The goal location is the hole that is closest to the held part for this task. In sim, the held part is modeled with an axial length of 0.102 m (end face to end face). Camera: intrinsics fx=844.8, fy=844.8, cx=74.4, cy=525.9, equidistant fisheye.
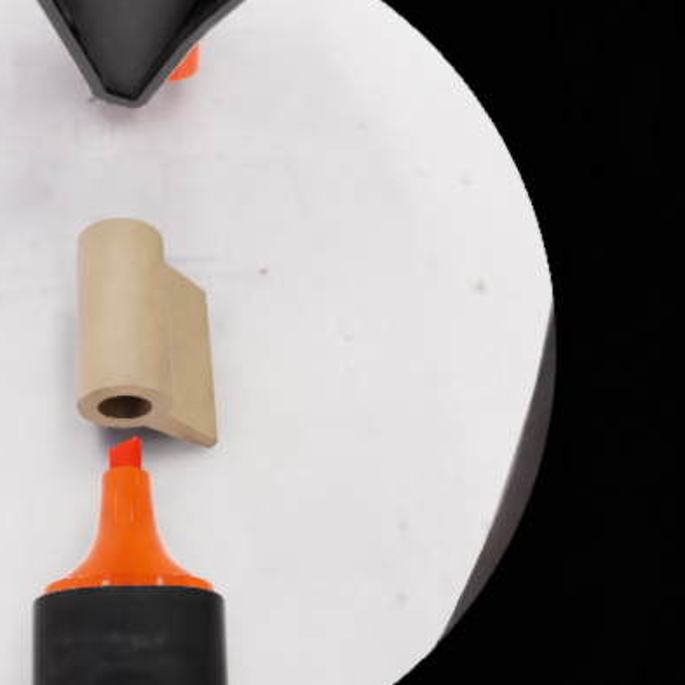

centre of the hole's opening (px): (125, 407)
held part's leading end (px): (126, 440)
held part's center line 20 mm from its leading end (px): (128, 556)
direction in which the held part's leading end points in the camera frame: [0.01, -0.91, 0.42]
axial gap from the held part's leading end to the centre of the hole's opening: 9 mm
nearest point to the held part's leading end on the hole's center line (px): (126, 455)
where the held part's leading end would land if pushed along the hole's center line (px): (124, 390)

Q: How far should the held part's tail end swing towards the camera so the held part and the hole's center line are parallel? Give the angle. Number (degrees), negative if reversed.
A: -6

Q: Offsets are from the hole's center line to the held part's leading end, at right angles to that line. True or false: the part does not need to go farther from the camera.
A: False

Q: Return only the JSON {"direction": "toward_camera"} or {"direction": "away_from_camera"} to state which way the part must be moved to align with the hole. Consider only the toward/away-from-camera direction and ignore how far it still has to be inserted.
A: {"direction": "away_from_camera"}
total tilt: 6 deg
